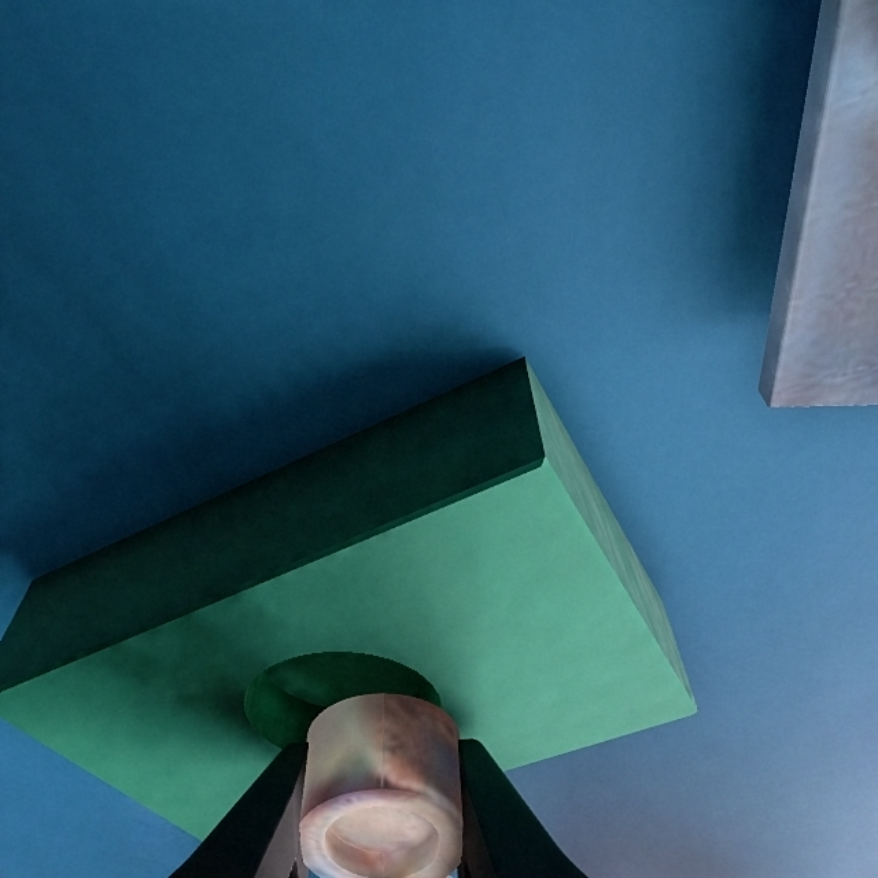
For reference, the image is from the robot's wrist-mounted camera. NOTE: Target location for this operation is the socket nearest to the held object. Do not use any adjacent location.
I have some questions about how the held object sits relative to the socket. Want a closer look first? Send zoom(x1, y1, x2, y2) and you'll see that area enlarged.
zoom(140, 438, 580, 878)
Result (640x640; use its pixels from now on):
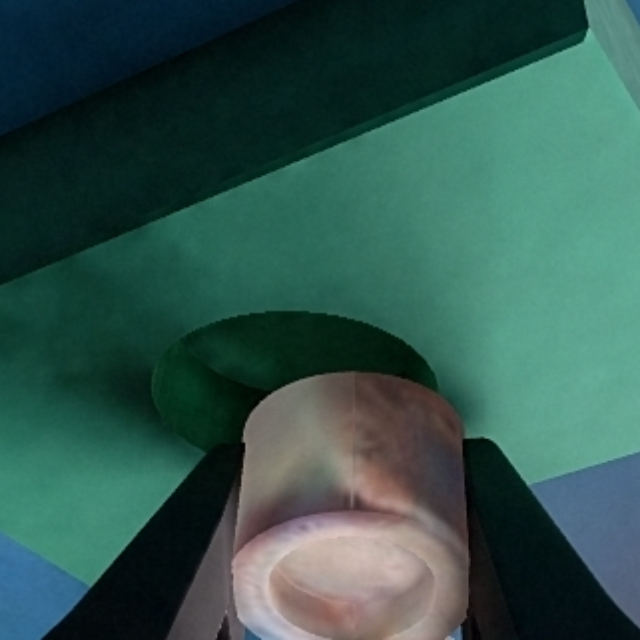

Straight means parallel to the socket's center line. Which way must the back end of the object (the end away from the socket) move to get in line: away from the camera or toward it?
Away from the camera

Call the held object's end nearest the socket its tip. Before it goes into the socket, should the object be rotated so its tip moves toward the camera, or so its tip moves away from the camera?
It should be rotated so its tip moves toward the camera.

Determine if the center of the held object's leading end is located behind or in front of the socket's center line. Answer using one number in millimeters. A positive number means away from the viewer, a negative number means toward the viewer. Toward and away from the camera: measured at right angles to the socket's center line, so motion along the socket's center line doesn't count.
5.6

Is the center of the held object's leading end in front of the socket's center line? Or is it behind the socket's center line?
behind

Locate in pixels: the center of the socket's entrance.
(295, 398)

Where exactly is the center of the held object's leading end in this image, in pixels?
(355, 443)

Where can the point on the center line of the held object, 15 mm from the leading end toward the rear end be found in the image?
(350, 593)

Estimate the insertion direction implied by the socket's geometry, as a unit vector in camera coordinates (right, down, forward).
[-0.02, -0.61, 0.79]

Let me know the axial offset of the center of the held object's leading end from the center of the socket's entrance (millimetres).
1.1 mm

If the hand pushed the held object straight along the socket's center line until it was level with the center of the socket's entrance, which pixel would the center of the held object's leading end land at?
(355, 432)

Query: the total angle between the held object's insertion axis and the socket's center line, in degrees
5°
